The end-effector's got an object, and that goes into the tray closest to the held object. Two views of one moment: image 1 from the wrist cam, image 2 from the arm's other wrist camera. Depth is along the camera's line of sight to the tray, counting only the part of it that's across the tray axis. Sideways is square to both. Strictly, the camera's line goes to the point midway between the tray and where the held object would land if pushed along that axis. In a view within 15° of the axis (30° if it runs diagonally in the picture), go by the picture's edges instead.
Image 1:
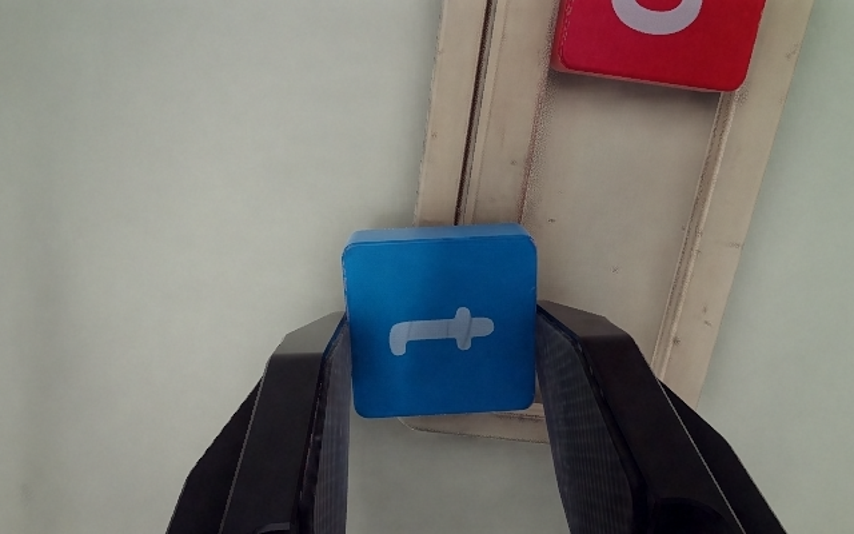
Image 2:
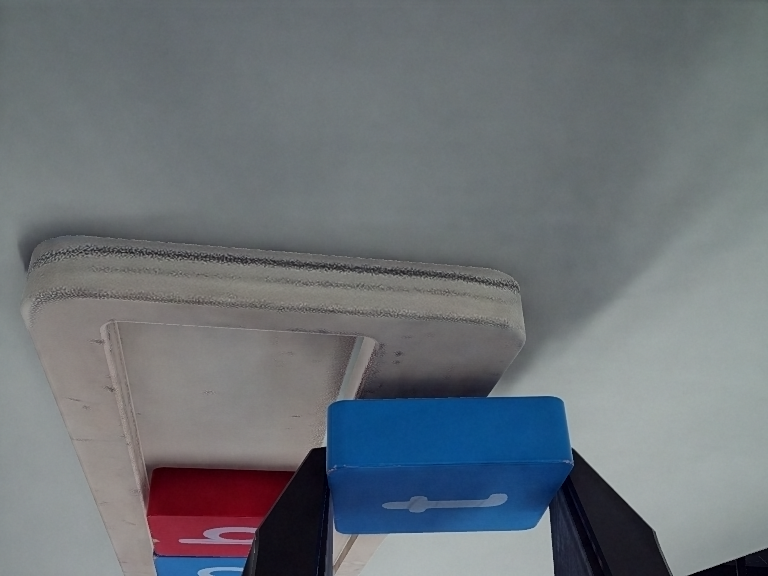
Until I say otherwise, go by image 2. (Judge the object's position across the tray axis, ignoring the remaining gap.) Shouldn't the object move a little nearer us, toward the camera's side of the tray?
No
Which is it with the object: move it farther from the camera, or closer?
Move it farther from the camera, 8 mm.
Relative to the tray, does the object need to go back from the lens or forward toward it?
Back from the lens, 8 mm.
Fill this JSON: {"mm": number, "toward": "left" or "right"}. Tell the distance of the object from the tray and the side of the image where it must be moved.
{"mm": 31, "toward": "left"}
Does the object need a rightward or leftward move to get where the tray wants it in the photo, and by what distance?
Leftward, 31 mm
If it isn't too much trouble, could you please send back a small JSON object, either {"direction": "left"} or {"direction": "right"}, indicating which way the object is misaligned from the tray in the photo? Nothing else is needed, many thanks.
{"direction": "right"}
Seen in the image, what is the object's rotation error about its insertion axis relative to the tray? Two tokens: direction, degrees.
anticlockwise 10
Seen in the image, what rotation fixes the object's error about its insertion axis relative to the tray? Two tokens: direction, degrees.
clockwise 10
